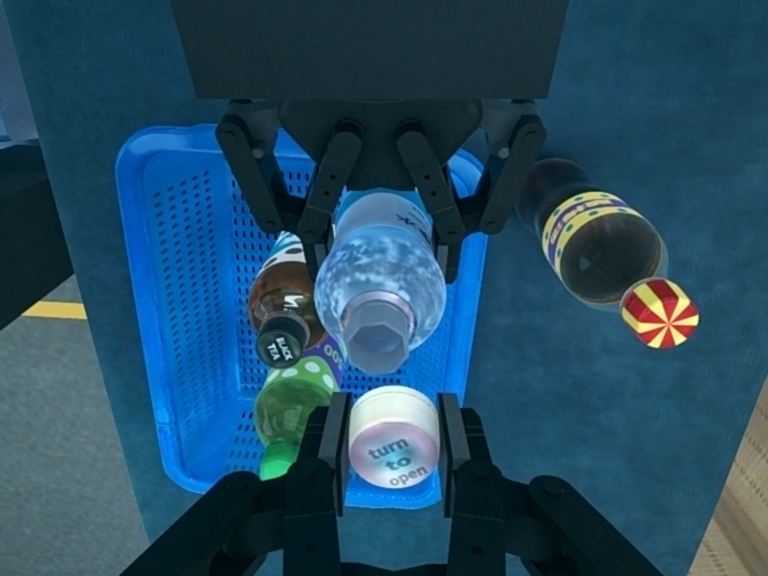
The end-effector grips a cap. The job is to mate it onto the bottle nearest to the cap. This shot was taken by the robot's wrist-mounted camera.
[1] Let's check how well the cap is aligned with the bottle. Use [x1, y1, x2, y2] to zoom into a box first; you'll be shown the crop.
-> [280, 290, 480, 490]
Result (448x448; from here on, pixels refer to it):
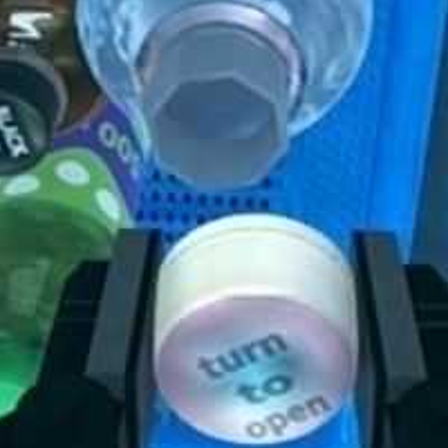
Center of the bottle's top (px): (216, 132)
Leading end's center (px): (255, 295)
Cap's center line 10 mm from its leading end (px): (255, 340)
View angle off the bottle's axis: 32.9°
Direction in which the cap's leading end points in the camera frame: [0.02, -0.44, 0.90]
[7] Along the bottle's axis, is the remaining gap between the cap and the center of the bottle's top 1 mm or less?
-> No
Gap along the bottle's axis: 29 mm
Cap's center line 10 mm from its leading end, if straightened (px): (255, 340)
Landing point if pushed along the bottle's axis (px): (256, 186)
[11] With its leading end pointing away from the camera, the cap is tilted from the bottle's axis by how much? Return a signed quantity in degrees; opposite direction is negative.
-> +0.2
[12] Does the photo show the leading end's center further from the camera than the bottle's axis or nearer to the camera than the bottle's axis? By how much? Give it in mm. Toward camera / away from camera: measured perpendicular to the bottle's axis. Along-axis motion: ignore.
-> Further, 11 mm
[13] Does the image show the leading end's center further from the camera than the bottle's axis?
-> Yes
